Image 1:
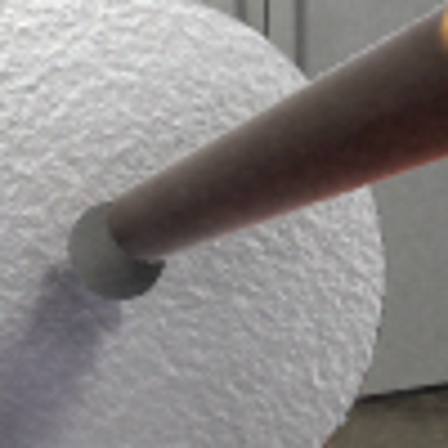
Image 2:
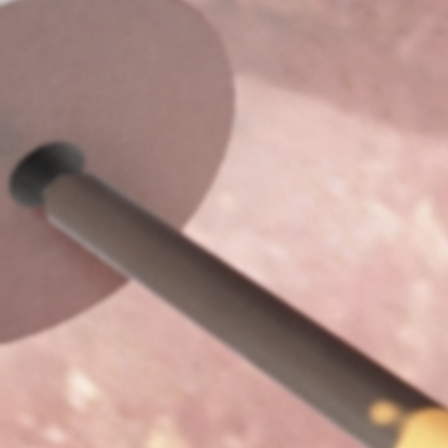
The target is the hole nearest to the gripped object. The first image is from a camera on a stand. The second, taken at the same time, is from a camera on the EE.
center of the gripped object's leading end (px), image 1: (136, 227)
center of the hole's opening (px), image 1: (116, 250)
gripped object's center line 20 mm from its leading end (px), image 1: (246, 175)
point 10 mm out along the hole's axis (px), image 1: (160, 241)
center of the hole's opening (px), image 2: (47, 174)
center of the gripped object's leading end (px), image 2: (63, 190)
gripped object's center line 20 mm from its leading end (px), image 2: (200, 286)
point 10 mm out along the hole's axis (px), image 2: (121, 225)
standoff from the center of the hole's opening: 3.8 mm
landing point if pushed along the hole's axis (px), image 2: (35, 171)
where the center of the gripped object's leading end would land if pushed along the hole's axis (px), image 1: (120, 230)

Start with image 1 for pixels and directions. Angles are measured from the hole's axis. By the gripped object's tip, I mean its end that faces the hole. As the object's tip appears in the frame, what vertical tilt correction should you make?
Tip tilted up

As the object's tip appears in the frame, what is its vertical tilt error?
Tip tilted down

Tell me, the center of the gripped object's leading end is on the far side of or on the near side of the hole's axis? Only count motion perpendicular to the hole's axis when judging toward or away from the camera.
far side

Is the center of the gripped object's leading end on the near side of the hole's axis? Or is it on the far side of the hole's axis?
far side

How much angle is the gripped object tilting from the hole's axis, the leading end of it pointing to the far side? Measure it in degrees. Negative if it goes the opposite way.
-4.1

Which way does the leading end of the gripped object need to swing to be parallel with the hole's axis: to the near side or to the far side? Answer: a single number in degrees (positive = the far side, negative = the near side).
4.1

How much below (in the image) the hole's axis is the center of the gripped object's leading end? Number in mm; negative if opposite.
-1.6

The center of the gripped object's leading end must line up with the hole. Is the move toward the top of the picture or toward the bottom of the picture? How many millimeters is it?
1.6 mm down

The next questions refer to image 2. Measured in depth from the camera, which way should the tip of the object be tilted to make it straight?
Toward the camera

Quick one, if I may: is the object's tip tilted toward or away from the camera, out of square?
Away
